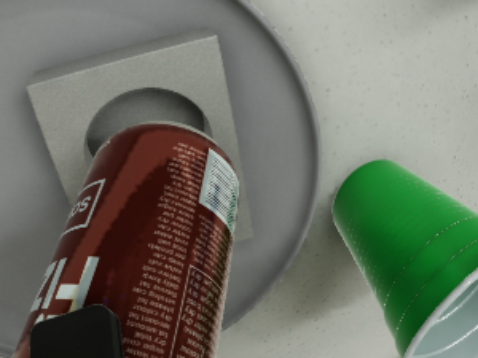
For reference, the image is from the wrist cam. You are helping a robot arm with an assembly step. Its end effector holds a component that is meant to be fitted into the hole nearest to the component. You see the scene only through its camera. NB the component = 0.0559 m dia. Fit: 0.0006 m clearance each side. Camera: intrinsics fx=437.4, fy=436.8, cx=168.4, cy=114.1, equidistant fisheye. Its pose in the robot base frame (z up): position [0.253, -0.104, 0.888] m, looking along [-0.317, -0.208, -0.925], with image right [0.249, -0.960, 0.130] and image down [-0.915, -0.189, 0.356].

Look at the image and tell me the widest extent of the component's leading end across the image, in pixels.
118 px

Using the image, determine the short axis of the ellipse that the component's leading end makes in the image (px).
77 px

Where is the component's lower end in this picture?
(170, 162)

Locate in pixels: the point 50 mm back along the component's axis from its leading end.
(139, 276)

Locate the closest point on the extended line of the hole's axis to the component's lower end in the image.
(154, 174)

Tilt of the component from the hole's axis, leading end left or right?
Right

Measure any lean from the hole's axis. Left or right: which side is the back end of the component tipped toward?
Left

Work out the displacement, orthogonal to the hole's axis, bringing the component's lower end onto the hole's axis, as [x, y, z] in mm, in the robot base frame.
[-6.2, 5.1, 0.0]

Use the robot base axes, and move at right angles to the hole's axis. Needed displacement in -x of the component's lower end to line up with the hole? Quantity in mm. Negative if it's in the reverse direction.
6

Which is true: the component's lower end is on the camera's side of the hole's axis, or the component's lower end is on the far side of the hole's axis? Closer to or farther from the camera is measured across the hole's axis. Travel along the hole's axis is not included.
Camera's side

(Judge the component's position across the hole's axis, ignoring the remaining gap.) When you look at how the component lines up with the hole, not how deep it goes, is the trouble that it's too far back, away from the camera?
No

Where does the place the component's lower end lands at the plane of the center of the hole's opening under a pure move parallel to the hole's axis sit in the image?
(164, 139)

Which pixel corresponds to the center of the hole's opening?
(149, 150)

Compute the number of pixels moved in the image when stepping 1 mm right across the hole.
2.3

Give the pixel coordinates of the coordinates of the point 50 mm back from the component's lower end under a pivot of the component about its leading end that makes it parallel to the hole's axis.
(194, 240)

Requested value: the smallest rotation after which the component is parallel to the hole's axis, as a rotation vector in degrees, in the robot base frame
[13, 25, 0]

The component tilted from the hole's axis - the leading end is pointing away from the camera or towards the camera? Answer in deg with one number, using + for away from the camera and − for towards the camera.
-18

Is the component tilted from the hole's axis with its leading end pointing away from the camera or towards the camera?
Towards
